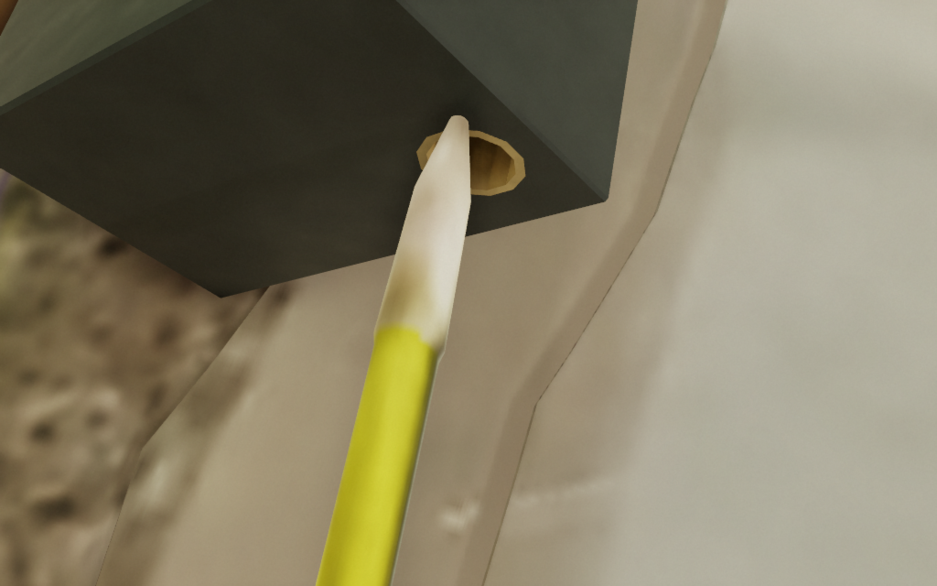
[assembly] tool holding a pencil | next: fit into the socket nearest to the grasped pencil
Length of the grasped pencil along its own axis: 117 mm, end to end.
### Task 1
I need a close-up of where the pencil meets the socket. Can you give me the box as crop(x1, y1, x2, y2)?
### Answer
crop(180, 0, 710, 530)
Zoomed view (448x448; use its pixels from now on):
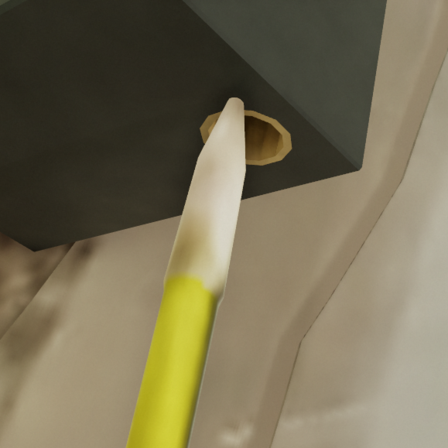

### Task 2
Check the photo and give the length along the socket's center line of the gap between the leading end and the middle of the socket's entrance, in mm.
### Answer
0.8 mm

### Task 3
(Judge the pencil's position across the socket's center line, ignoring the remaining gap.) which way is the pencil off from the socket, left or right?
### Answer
left

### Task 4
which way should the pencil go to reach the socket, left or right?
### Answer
right

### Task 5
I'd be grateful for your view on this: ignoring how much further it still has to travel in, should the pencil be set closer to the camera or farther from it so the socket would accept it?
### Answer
farther

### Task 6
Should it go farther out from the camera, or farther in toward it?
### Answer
Farther out from the camera, 7.9 mm.

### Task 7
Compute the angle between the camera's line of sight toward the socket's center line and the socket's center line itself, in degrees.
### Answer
57 deg

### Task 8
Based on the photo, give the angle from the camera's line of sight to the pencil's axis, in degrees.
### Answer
55 deg

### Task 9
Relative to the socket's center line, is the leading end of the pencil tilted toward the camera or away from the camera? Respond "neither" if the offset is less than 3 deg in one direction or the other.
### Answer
neither

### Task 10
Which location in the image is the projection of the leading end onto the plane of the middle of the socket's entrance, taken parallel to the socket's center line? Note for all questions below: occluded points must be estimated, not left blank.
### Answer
[237, 97]

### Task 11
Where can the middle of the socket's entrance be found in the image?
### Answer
[245, 138]

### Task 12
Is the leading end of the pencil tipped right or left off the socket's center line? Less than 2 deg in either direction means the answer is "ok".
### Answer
ok

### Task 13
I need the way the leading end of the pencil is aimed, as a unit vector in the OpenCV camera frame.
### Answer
[0.18, -0.88, 0.44]

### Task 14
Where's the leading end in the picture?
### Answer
[235, 102]

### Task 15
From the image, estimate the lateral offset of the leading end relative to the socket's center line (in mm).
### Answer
8.1 mm
